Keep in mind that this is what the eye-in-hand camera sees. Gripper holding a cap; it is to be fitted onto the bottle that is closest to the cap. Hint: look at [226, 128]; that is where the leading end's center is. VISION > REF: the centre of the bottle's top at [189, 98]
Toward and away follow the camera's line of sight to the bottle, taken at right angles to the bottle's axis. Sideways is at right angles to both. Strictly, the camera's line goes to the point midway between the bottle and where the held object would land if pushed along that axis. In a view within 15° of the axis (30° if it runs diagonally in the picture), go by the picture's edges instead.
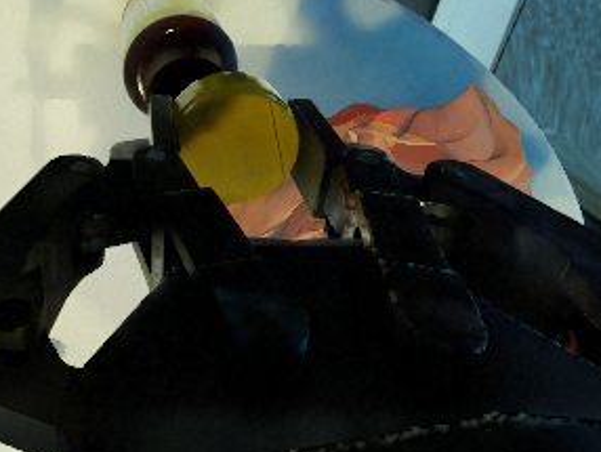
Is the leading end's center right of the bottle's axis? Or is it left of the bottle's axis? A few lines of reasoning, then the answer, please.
Leading end at [226, 128], bottle at [189, 98]
Gap along the axis ≈ 28.2 mm
Pushed straight on, it lands at [212, 94]
Its miss has a component of 23.1 px right
Scale that way ≈ 2.66 px/mm
Offset = 23.1 / 2.66 = 8.7 mm
Answer: right

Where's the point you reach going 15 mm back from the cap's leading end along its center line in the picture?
[234, 151]

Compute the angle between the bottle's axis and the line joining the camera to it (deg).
25 degrees

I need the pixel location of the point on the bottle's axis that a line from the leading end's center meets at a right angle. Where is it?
[199, 132]
